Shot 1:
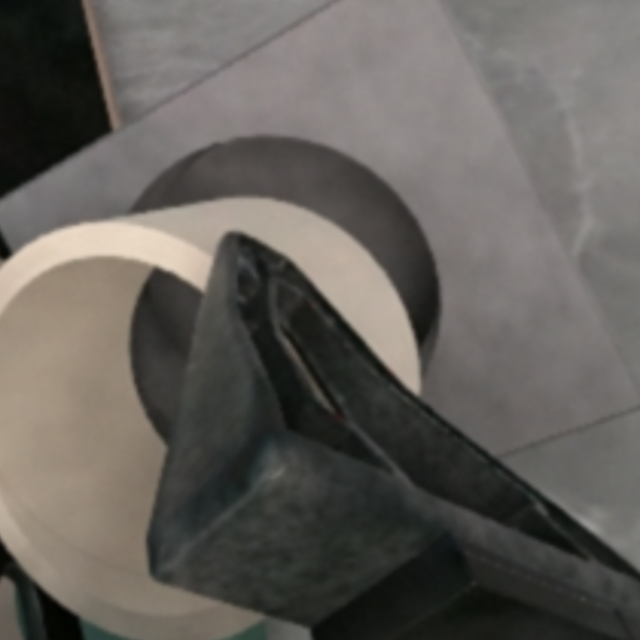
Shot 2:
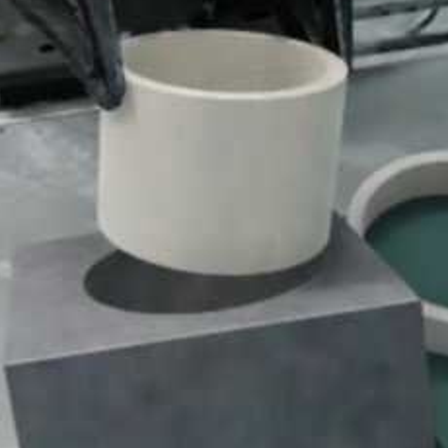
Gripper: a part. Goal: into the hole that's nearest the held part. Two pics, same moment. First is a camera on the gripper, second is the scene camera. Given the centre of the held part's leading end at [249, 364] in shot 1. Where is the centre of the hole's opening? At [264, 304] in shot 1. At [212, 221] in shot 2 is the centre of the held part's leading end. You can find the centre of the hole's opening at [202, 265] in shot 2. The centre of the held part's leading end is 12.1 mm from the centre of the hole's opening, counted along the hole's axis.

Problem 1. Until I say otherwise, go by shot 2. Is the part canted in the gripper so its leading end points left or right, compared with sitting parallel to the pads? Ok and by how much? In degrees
Right, 1°
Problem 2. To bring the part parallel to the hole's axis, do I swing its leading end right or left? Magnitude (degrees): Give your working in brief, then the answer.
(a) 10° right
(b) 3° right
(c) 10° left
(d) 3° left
Leading end at [212, 221]
50 mm back along its center line: [221, 85]
If it were straight, that would be at [192, 82]
The difference has a component of 27.4 px right
At about 3.0 px/mm, that's 27.4 / 3.0 = 9.1 mm
Its tail end leans asin(9.1 / 50) = 10° that way, so its leading end points left
Final answer: a
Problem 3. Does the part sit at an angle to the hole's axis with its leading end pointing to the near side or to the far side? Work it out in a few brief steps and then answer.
If it were straight, the part would be seen about 72° from end-on
It's seen about 65° from end-on
Its tail end leans 72 - 65 = 7° to the near side, so its leading end points to the far side
Final answer: Far side
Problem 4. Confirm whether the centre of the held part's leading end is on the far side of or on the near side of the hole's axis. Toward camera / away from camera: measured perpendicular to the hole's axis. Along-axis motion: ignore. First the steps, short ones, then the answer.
Shot 2: leading end at [212, 221], hole at [202, 265]
Shot 1: leading end at [249, 364], hole at [264, 304]
Let g be the gap along the axis, d the offset away from shot 2's camera, and s the offset to the right in shot 2
s ≈ 5.5 mm
In shot 2 it looks 14.9 mm out along the axis: 0.94 g + 0.34 d = 14.9
In shot 1 it looks 6.0 mm across the axis (right is positive): 0.85 d - 0.53 s = 6.0
Solving: g = 12.1 mm, d = 10.5 mm
Final answer: Far side
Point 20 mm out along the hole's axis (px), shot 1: [247, 325]
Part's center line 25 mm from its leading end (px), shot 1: [201, 391]
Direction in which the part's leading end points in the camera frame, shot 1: [0.52, -0.16, 0.84]
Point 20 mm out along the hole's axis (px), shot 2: [194, 210]
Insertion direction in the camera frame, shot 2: [0.16, 0.96, 0.23]
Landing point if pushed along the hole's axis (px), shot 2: [216, 253]
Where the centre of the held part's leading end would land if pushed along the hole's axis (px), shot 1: [259, 349]
